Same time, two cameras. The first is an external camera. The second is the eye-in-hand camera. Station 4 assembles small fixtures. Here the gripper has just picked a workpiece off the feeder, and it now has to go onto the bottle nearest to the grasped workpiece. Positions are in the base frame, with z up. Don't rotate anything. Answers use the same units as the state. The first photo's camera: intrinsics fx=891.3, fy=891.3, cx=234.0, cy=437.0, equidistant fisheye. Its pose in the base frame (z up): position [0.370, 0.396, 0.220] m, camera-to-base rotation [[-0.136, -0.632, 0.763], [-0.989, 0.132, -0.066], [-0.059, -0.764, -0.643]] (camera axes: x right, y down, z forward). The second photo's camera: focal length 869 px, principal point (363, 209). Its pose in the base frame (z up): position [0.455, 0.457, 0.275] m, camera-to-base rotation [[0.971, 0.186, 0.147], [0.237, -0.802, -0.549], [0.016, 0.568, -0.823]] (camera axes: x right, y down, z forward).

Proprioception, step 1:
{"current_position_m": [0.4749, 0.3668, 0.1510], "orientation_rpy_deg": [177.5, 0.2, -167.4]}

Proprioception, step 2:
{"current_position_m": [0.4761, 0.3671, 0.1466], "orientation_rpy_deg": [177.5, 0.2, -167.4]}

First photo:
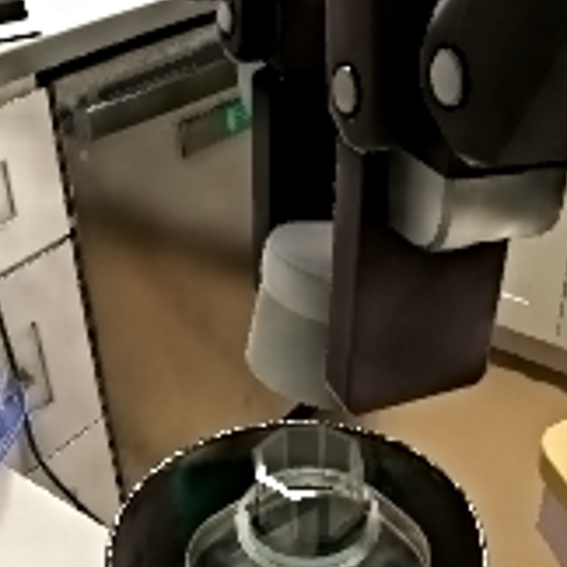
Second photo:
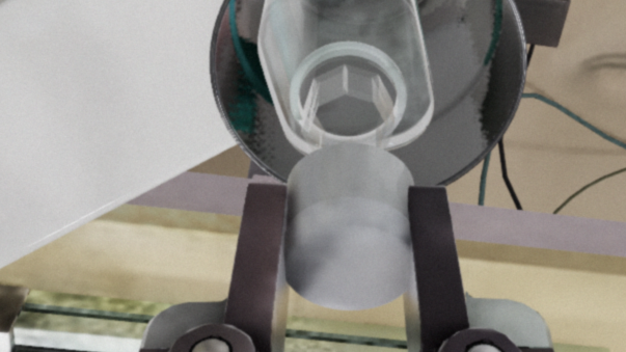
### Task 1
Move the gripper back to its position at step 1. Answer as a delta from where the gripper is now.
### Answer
[-0.0012, -0.0003, 0.0044]

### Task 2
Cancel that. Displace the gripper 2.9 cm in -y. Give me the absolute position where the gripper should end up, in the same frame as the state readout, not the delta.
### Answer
[0.4761, 0.3381, 0.1466]

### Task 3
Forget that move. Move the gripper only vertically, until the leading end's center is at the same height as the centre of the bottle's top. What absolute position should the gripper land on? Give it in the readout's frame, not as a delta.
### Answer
[0.4761, 0.3671, 0.1299]
